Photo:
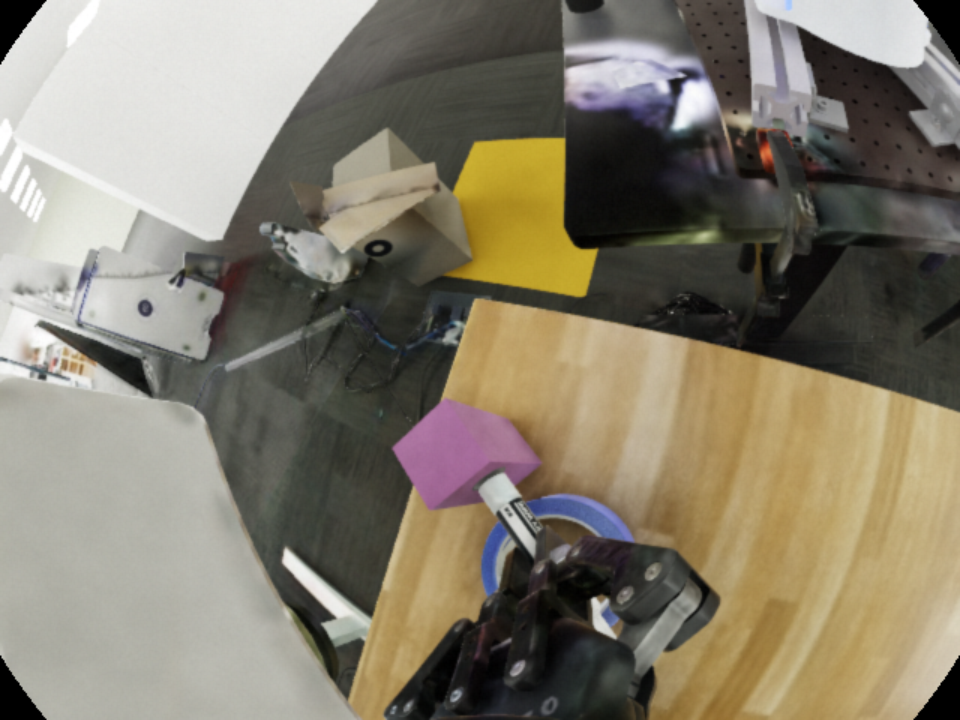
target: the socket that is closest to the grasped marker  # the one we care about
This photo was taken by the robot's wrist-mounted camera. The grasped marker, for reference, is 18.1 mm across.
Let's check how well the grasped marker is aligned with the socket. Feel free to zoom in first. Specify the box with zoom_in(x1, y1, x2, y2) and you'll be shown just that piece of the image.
zoom_in(460, 420, 610, 570)
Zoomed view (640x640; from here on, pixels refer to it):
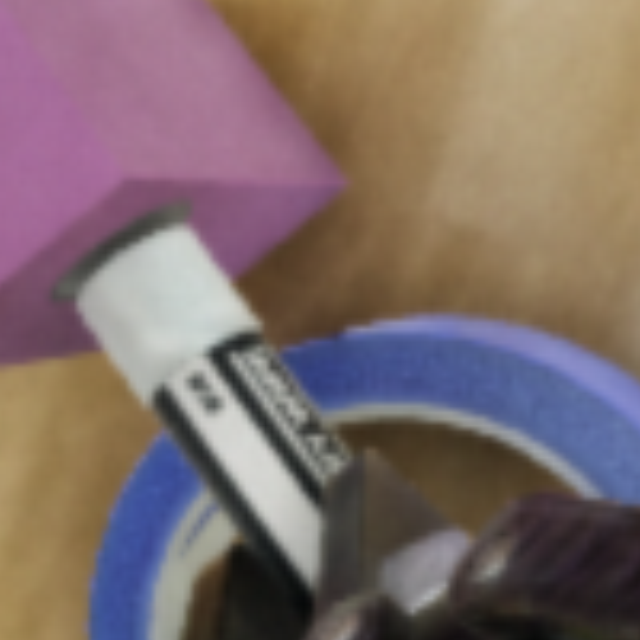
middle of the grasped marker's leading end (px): (133, 268)
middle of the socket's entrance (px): (121, 252)
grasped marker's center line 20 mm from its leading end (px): (218, 387)
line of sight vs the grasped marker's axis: 73°
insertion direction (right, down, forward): [-0.55, -0.69, 0.47]
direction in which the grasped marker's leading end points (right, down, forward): [-0.53, -0.65, 0.54]
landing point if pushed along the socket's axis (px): (122, 252)
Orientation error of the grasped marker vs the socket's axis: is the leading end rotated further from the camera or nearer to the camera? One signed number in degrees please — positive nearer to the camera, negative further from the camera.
-5
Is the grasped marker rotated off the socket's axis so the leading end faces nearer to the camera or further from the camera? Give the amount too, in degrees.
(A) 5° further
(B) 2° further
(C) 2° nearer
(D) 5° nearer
A
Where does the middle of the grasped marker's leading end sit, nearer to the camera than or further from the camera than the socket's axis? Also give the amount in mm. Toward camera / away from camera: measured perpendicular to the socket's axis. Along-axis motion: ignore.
Unclear from this view: probably between 4.0 mm nearer and 12.0 mm further. A closer look or another angle would help.
